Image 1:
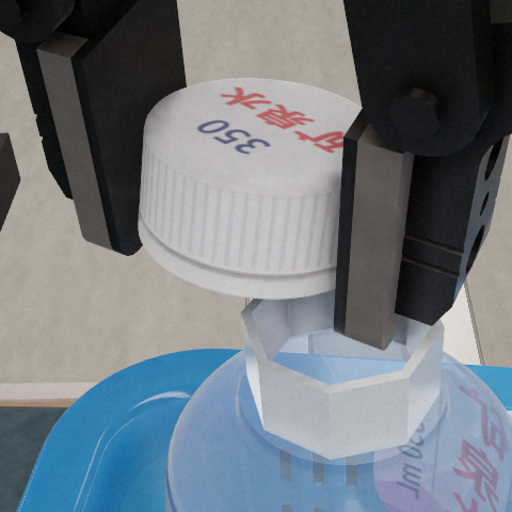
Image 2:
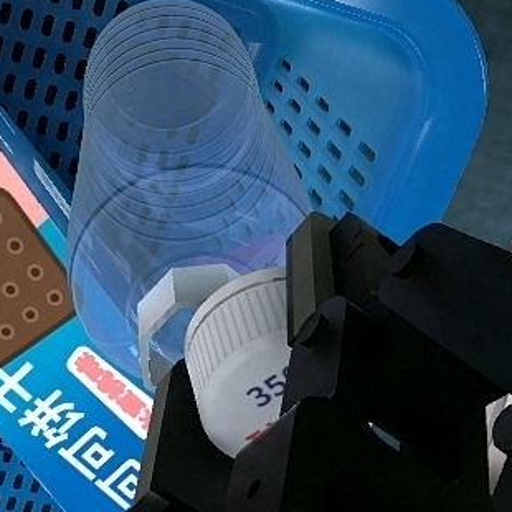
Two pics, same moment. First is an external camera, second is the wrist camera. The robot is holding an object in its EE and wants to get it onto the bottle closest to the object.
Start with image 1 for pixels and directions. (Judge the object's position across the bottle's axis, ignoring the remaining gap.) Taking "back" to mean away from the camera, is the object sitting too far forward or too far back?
too far back
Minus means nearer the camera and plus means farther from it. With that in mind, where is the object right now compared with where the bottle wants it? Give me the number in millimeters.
+10 mm
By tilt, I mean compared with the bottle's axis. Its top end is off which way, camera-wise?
Away from the camera.
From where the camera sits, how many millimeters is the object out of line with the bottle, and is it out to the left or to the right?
11 mm, to the left
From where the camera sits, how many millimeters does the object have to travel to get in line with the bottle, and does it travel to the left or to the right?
11 mm, to the right
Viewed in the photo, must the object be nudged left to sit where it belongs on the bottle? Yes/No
No
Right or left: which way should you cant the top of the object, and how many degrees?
Left, 9 degrees
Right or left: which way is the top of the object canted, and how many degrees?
Right, 9 degrees
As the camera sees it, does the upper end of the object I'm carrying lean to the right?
Yes
